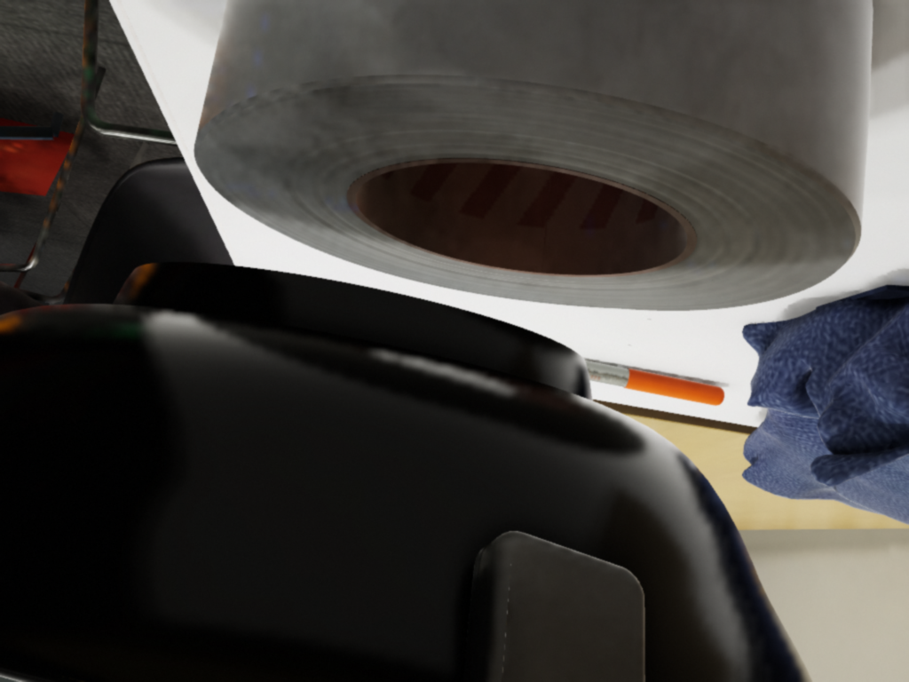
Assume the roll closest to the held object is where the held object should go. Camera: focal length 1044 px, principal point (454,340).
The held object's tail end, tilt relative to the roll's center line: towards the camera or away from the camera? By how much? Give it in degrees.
Away, 2 degrees

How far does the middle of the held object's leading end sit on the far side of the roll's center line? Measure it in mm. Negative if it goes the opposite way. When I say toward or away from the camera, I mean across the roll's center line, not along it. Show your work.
Leading end at (361,325), roll at (517,228)
Gap along the axis ≈ 30.5 mm
Pushed straight on, it lands at (386,190)
Its miss has a component of 15.4 px towards the camera
Scale that way ≈ 1.38 px/mm
Offset = 15.4 / 1.38 = 11.2 mm
Answer: -11.2

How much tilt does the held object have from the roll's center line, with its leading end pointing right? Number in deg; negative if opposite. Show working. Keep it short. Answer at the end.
Leading end at (361,325)
50 mm back along its center line: (312,562)
If it were straight, that would be at (319,564)
The difference has a component of 7.6 px left
At about 4.91 px/mm, that's 7.6 / 4.91 = 1.5 mm
Its tail end leans asin(1.5 / 50) = 2° that way, so its leading end points right
Answer: 2
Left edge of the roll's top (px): (198,174)
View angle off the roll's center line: 73 degrees
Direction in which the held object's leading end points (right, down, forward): [0.19, -0.97, 0.15]
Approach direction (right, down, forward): [0.16, -0.97, 0.19]
